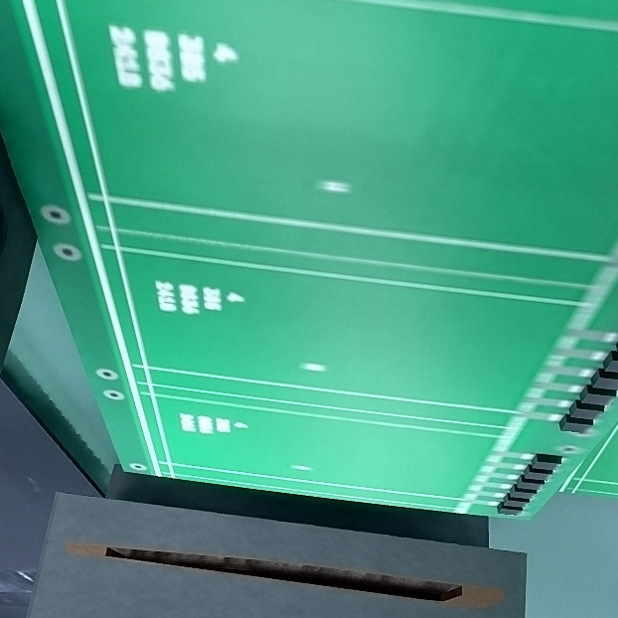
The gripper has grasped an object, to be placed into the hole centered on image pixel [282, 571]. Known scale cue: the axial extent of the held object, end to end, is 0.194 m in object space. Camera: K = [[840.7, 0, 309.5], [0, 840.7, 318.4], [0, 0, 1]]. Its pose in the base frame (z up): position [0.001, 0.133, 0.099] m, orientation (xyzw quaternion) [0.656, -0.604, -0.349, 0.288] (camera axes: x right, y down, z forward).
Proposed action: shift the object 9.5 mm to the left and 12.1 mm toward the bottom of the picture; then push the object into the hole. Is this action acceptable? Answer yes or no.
No. Swing the object's back end 3 degrees to the left and 10 degrees toward the bottom of the picture, pivoting on its leading end. Then make that move, and slide it straight in.

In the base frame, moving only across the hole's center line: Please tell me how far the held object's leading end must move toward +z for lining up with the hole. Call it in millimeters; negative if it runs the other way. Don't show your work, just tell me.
12.7

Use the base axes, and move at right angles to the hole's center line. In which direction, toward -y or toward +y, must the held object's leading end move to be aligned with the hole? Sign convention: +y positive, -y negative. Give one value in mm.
8.0

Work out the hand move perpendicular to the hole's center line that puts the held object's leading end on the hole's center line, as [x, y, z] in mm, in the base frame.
[-3.4, 8.0, 12.7]

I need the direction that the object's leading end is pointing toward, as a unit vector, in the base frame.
[-1.00, 0.03, -0.07]

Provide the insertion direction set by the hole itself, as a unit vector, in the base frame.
[-0.97, 0.00, -0.26]
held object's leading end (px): [326, 493]
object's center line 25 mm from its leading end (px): [336, 442]
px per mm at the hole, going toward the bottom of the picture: 4.6
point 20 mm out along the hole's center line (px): [279, 562]
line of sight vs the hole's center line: 5 degrees
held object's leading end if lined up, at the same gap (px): [277, 557]
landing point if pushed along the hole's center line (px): [324, 516]
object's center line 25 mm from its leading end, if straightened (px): [328, 467]
